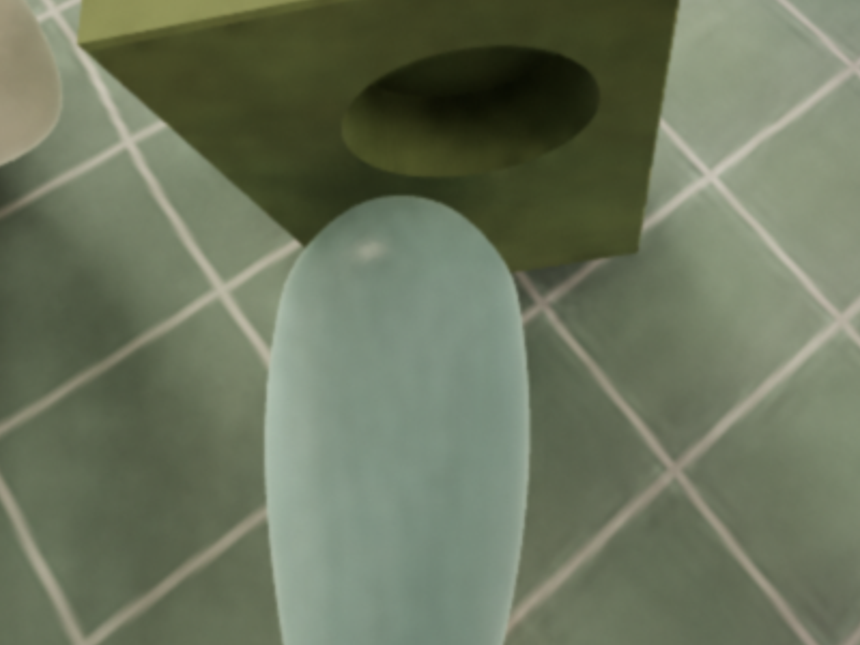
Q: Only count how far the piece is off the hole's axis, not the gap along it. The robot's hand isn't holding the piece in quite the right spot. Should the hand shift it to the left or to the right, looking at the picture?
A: It should shift it to the right.
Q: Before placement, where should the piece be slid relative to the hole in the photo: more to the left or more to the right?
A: It should be slid more to the right.
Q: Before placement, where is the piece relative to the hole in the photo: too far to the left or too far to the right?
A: It's too far to the left.
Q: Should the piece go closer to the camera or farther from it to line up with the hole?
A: Closer
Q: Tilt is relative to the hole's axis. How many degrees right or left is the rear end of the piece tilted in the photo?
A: 7° left.
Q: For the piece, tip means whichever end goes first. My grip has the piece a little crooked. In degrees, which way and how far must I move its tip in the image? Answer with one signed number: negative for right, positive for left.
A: 7°
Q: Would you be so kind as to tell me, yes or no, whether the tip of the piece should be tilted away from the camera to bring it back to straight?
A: Yes
